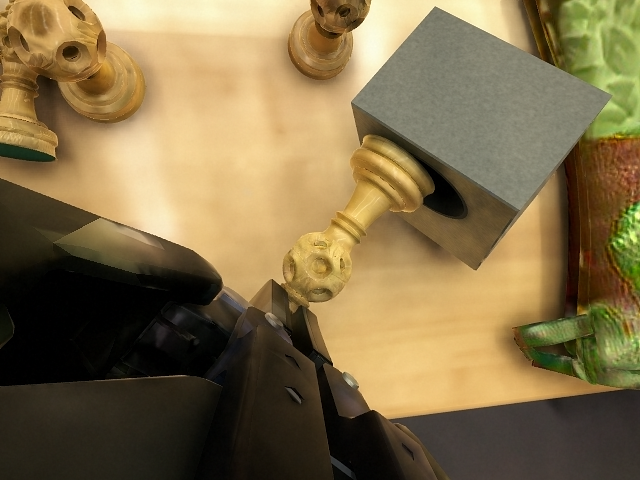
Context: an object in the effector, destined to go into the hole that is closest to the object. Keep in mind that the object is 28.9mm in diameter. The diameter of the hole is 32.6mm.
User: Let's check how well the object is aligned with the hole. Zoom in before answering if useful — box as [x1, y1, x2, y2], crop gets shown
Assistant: [230, 50, 510, 330]
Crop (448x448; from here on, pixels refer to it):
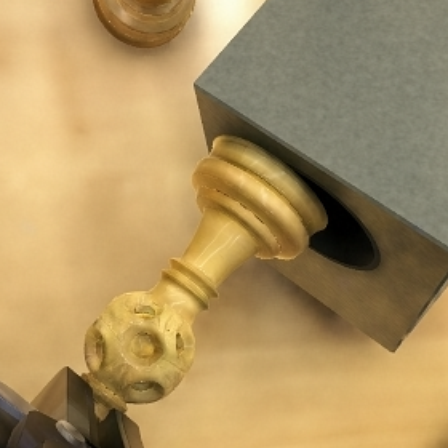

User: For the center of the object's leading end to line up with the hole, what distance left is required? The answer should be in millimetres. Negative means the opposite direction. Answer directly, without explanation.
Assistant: -10.0

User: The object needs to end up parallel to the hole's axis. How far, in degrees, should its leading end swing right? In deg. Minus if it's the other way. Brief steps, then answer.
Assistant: Leading end at (268, 184)
50 mm back along its center line: (114, 375)
If it were straight, that would be at (109, 371)
The difference has a component of 6.3 px right
At about 5.03 px/mm, that's 6.3 / 5.03 = 1.3 mm
Its tail end leans asin(1.3 / 50) = 1° that way, so its leading end points left
Answer: 1

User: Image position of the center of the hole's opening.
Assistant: (307, 214)

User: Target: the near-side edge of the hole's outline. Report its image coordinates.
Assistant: (328, 193)

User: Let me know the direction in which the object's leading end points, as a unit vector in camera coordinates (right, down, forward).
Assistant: [0.63, -0.77, 0.10]

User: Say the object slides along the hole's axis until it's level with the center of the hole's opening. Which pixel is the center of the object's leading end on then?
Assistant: (271, 181)

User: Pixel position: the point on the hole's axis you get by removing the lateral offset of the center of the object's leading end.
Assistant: (304, 217)
